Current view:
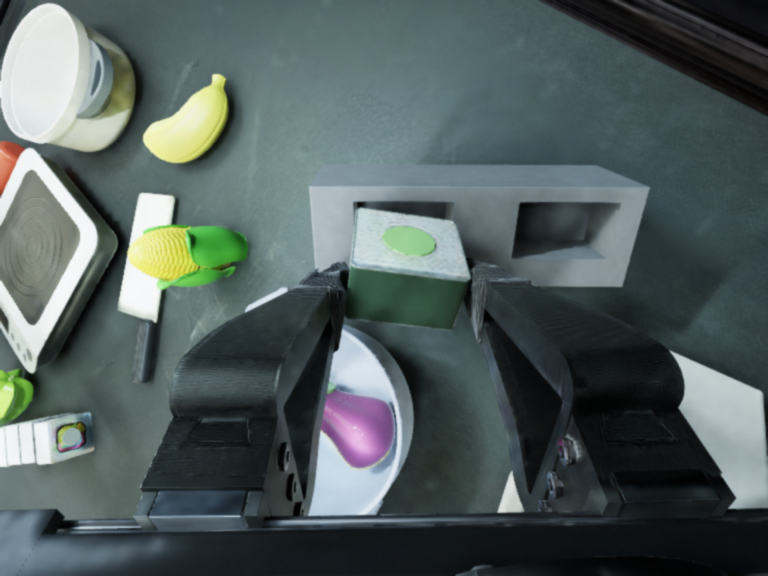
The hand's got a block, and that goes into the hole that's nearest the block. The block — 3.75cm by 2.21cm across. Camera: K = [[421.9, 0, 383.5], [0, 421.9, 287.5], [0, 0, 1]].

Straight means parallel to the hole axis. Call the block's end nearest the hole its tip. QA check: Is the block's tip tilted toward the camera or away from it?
The tip is tilted 12° toward the camera.
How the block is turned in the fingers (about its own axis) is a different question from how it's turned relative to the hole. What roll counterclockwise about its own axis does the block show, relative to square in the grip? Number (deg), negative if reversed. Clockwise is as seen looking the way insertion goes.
-9
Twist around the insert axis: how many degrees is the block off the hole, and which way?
9°, clockwise
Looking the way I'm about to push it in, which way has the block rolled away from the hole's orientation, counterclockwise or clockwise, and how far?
Clockwise, 9°.
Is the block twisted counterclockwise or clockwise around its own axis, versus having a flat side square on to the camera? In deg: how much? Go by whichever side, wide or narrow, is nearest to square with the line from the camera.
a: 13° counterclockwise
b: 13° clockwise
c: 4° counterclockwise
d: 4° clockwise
b
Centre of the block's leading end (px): (401, 238)
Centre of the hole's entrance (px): (402, 230)
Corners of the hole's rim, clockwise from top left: (353, 201), (454, 201), (449, 258), (354, 258)
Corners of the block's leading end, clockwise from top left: (357, 206), (455, 220), (441, 266), (350, 255)
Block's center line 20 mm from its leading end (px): (403, 268)
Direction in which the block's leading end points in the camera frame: [0.00, -0.61, 0.79]
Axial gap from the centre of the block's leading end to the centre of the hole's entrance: 8 mm
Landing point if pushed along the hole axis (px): (401, 231)
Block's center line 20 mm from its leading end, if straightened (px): (403, 257)
